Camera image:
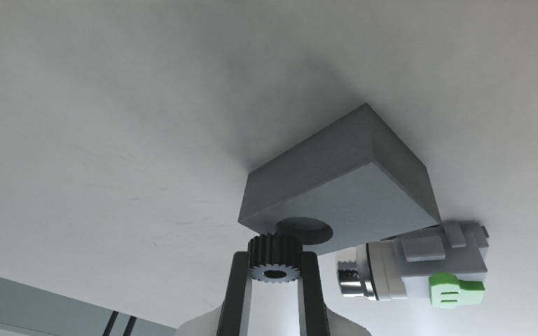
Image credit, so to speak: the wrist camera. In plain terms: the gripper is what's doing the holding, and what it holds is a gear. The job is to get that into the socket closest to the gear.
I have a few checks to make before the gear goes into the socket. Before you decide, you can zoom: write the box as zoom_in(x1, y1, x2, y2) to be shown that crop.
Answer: zoom_in(200, 150, 360, 310)
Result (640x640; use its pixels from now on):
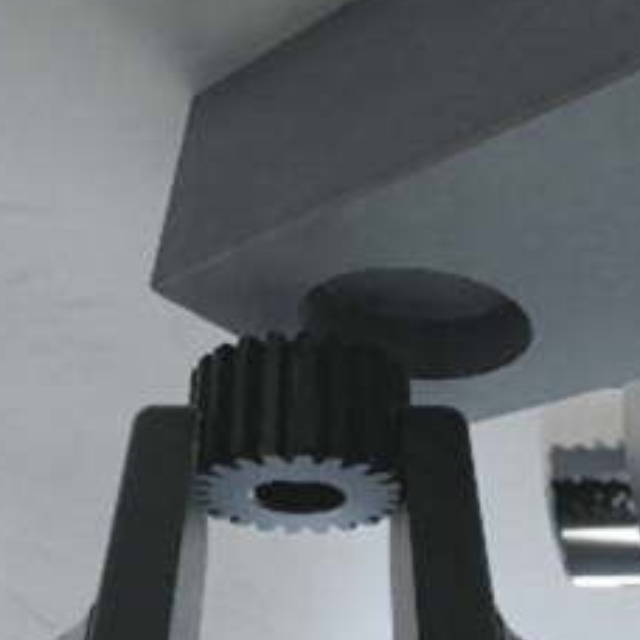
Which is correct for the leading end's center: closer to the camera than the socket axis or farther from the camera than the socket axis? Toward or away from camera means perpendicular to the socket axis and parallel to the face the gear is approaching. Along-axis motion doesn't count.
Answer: farther
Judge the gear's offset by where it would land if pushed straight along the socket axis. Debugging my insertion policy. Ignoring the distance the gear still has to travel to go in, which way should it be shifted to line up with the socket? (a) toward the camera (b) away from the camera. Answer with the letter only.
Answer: a
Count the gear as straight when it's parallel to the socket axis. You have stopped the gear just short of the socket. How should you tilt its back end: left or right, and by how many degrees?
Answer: Left, 6°
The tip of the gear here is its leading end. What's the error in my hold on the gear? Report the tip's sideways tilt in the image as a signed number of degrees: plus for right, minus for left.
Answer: -6°
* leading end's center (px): x=299, y=378
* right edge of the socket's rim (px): x=531, y=341
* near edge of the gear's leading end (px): x=300, y=328
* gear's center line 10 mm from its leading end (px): x=298, y=478
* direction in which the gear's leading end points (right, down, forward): [0.03, -0.77, 0.64]
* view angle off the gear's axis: 65°
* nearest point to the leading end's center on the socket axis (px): x=409, y=374
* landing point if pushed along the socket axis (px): x=305, y=334
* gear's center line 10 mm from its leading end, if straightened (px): x=287, y=477
